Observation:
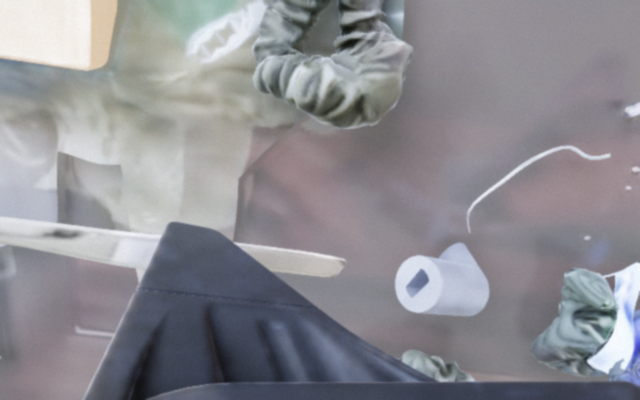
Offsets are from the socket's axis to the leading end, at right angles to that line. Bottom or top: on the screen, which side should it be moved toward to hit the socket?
bottom

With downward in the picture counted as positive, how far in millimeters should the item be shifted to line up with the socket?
+2 mm

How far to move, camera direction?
7 mm toward the camera.

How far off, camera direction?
7 mm too far from the camera.

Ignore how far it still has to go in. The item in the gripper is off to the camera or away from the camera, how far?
Away from the camera, 7 mm.
